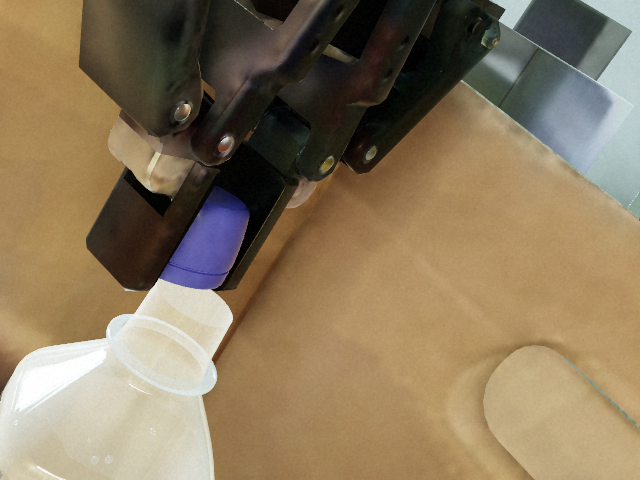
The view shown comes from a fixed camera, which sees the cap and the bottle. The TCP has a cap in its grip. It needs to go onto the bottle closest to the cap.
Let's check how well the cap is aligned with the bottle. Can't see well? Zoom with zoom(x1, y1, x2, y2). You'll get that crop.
zoom(0, 100, 290, 390)
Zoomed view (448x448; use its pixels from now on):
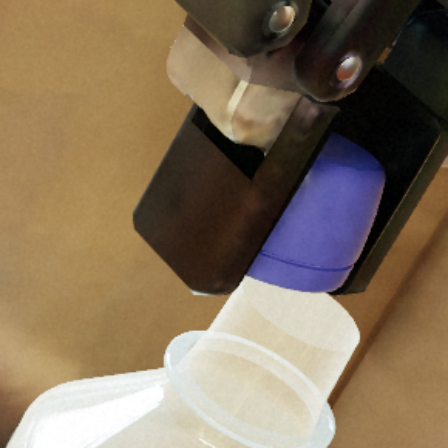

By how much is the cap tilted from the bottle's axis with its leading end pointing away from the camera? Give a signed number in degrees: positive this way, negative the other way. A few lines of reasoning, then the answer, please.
If it were straight, the cap would be seen about 67° from end-on
It's seen about 73° from end-on
Its back end leans 73 - 67 = 6° further from the camera, so its leading end points nearer to the camera
Final answer: -6

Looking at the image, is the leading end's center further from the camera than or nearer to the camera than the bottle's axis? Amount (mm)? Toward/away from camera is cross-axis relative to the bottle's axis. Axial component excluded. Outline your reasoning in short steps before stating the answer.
Leading end at (262, 255), bottle at (301, 308)
Gap along the axis ≈ 6.4 mm
Pushed straight on, it lands at (244, 284)
Its miss has a component of 8.2 px nearer to the camera
Scale that way ≈ 2.42 px/mm
Offset = 8.2 / 2.42 = 3.4 mm
Final answer: 3.4 mm nearer

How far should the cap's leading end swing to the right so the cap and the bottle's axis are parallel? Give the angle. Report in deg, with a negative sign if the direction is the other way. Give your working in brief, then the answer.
Leading end at (262, 255)
10 mm back along its center line: (283, 201)
If it were straight, that would be at (290, 207)
The difference has a component of 8.9 px to the left
At about 6.02 px/mm, that's 8.9 / 6.02 = 1.5 mm
Its back end leans asin(1.5 / 10) = 9° that way, so its leading end points to the right
Final answer: -9
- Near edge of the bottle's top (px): (288, 334)
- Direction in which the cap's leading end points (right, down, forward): [-0.39, 0.90, 0.21]
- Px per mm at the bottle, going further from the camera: 2.4
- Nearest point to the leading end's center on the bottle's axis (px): (319, 279)
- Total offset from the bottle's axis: 11.0 mm
